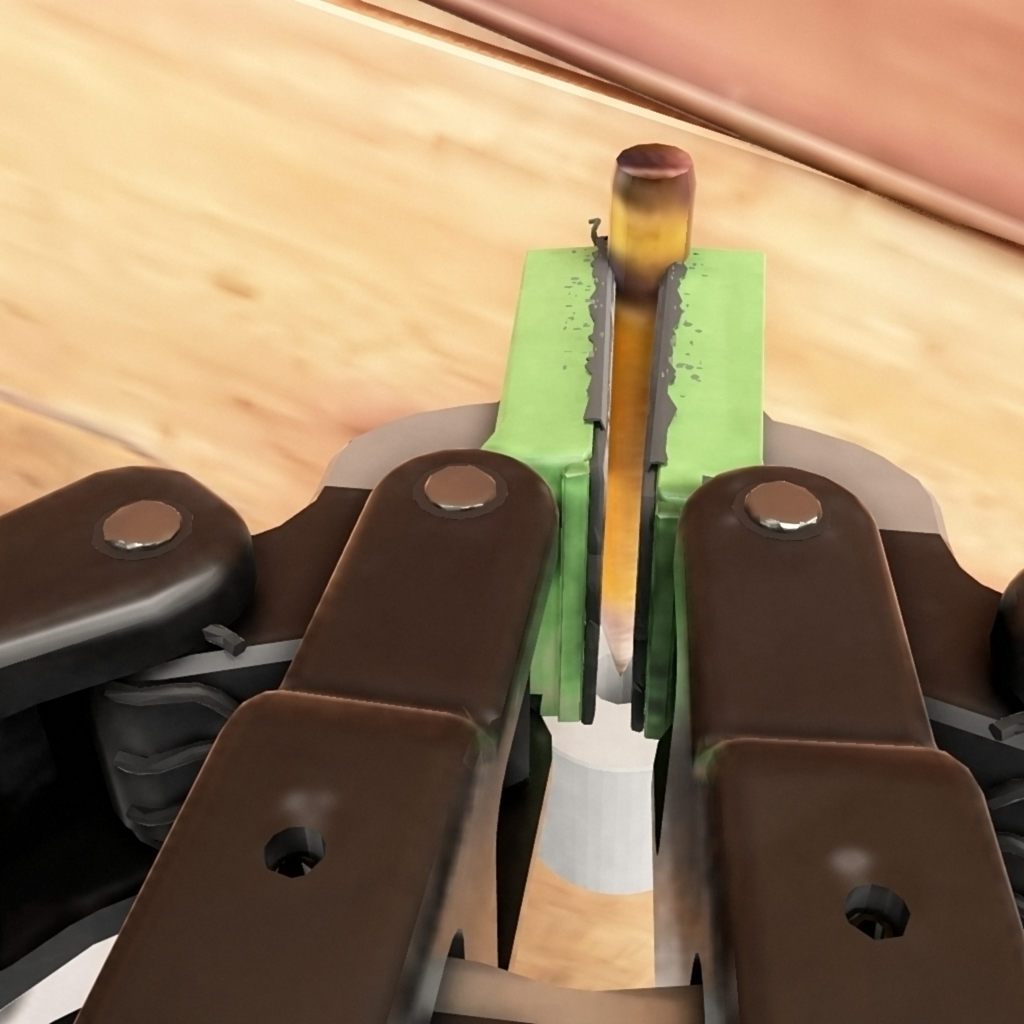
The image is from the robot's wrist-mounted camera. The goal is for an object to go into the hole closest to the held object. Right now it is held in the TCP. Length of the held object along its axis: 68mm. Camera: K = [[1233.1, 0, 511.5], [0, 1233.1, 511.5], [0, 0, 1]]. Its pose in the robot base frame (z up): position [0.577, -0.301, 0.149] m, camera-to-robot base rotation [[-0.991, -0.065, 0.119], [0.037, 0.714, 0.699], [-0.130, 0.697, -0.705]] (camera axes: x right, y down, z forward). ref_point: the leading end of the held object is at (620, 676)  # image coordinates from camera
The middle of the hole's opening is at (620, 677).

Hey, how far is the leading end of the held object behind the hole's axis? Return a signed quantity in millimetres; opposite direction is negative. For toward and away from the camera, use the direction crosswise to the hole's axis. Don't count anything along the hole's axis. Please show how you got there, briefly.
Leading end at (620, 676), hole at (620, 677)
Gap along the axis ≈ 9.6 mm
Pushed straight in, it lands at (618, 724)
Its miss has a component of 46.5 px toward the viewer
Scale that way ≈ 6.27 px/mm
Offset = 46.5 / 6.27 = 7.4 mm
Answer: -7.4

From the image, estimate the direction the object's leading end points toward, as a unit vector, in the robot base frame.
[0.01, 1.00, 0.02]

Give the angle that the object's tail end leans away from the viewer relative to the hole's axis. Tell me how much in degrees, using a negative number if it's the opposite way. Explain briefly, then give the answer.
If it were straight, the object would be seen about 38° from end-on
It's seen about 39° from end-on
Its tail end leans 39 - 38 = 1° away from the viewer, so its leading end points toward the viewer
Answer: 1

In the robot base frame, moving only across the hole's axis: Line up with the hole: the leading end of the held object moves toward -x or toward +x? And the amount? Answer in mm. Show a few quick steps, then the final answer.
Move to the right ≈ 0.1 mm, along [-1.00, 0.00, -0.04]
Move away from the viewer ≈ 7.4 mm, along [0.04, 0.00, -1.00]
x: 0.1 × -1.0 + 7.4 × 0.04 = 0.2 mm
Answer: +x, 0.2 mm

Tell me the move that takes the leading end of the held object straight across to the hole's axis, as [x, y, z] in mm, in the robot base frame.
[0.2, 0.0, -7.4]

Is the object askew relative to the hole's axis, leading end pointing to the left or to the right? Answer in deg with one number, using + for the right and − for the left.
-1

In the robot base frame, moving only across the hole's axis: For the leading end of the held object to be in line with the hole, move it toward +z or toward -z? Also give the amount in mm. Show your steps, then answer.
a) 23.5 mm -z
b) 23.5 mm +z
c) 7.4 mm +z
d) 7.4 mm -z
Move to the right ≈ 0.1 mm, along [-1.00, 0.00, -0.04]
Move away from the viewer ≈ 7.4 mm, along [0.04, 0.00, -1.00]
z: 0.1 × -0.04 + 7.4 × -1.0 = -7.4 mm
Answer: d

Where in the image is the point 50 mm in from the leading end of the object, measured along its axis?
(641, 337)

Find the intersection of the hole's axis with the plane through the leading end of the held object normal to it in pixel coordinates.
(622, 630)
